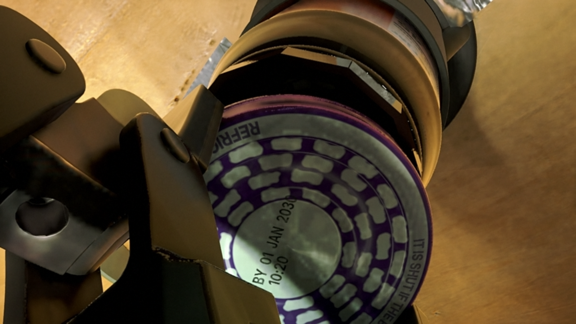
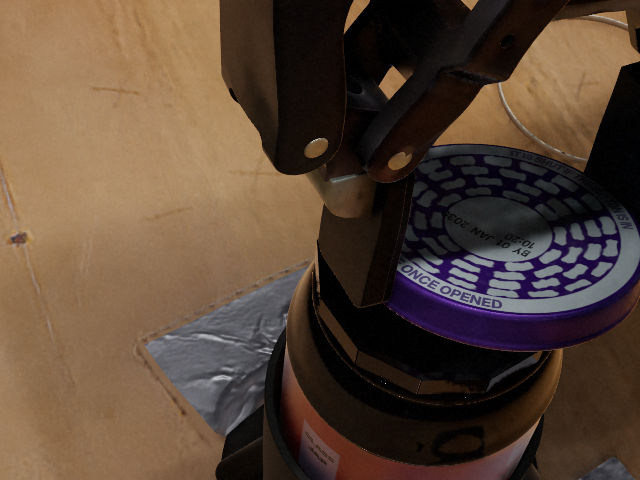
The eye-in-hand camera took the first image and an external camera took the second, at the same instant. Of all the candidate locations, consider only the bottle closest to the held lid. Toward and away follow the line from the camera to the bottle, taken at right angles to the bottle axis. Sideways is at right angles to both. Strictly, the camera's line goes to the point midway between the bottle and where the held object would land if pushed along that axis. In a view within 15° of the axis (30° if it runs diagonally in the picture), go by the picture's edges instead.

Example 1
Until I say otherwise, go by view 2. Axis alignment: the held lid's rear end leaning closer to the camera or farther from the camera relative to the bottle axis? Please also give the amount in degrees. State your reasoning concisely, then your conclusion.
Leading end at (492, 253)
10 mm back along its center line: (500, 217)
If it were straight, that would be at (501, 228)
The difference has a component of 12.2 px farther from the camera
At about 3.67 px/mm, that's 12.2 / 3.67 = 3.3 mm
Its rear end leans asin(3.3 / 10) = 19° that way, so its leading end points closer to the camera
Answer: farther, 19°

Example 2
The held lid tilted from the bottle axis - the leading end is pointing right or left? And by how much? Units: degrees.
right, 5°

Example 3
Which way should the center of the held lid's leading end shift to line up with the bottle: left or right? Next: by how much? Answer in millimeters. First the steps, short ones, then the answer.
Leading end at (492, 253), bottle at (442, 267)
Gap along the axis ≈ 11.7 mm
Pushed straight on, it lands at (483, 279)
Its miss has a component of 42.9 px right
Scale that way ≈ 4.26 px/mm
Offset = 42.9 / 4.26 = 10.1 mm
Answer: left, 10.1 mm
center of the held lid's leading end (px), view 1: (284, 236)
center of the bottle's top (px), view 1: (293, 176)
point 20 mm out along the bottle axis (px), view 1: (273, 215)
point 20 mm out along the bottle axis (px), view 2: (456, 221)
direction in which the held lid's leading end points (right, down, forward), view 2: [-0.08, 0.80, 0.60]
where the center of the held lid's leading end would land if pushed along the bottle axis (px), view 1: (294, 213)

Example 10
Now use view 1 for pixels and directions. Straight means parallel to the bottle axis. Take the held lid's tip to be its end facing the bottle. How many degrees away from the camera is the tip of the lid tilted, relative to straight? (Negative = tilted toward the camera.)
13°
